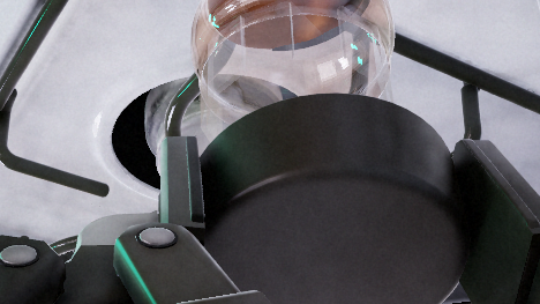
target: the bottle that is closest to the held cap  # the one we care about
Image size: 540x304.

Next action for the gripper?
Swing the held cap's rear end 11 degrees to the far side, pivoting on its leading end. Shift the held cap 3.6 mm left and 20.3 mm to the far side. Then guide it straight on.
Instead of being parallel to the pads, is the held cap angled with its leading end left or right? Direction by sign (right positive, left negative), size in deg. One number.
+2
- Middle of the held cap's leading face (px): (318,194)
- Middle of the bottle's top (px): (295,119)
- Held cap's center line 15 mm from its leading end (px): (325,253)
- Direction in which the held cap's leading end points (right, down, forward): [0.05, -0.75, 0.66]
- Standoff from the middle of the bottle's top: 33.8 mm
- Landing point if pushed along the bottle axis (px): (307,58)
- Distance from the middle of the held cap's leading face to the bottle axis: 20.6 mm
